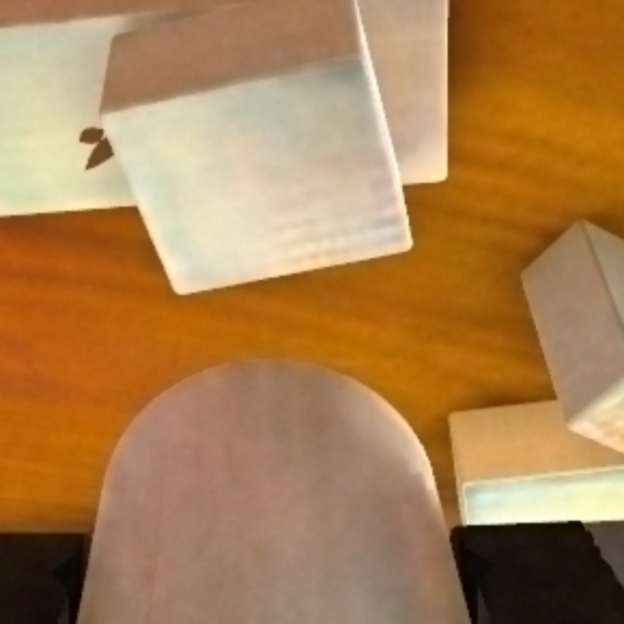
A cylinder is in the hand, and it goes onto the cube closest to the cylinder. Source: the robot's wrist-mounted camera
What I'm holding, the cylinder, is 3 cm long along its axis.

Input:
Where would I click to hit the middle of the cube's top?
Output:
[262, 186]

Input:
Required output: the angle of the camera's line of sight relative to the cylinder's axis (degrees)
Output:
39 degrees

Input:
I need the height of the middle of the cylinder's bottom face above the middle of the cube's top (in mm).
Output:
35.6 mm

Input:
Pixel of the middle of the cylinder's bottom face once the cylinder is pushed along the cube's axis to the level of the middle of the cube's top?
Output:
[259, 217]

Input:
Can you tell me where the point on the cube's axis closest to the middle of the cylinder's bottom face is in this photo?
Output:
[272, 473]

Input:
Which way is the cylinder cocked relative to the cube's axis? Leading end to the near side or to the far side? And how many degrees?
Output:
far side, 19 degrees

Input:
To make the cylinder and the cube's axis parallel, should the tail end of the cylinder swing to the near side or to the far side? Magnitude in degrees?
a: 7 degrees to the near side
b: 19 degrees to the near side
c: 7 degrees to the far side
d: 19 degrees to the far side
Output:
d

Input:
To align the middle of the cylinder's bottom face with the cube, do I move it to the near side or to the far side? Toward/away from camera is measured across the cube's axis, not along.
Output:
near side

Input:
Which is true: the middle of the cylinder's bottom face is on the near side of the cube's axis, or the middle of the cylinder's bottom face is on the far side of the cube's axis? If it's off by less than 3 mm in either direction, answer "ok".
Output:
far side

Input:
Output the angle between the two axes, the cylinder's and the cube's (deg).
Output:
19 degrees
